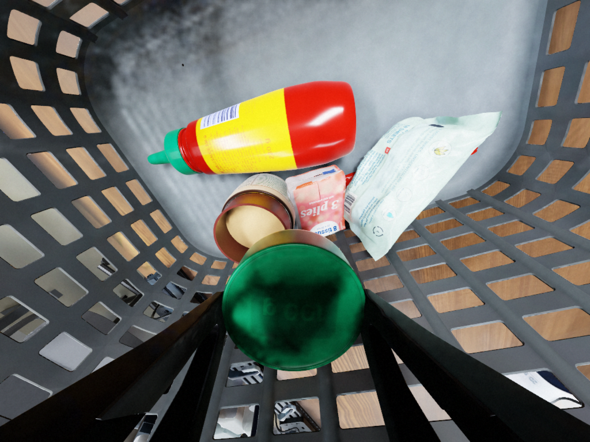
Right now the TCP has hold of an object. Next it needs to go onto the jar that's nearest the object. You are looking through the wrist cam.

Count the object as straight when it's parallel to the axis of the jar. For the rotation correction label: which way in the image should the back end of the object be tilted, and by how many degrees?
Right, 2°
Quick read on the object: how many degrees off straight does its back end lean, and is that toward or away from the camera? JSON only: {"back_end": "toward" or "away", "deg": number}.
{"back_end": "toward", "deg": 16}
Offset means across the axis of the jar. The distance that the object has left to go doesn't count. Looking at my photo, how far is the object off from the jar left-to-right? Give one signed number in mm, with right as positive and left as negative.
+34.5 mm
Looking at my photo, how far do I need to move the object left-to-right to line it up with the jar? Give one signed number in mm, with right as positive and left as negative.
-34.5 mm
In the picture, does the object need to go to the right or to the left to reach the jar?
It needs to go to the left.
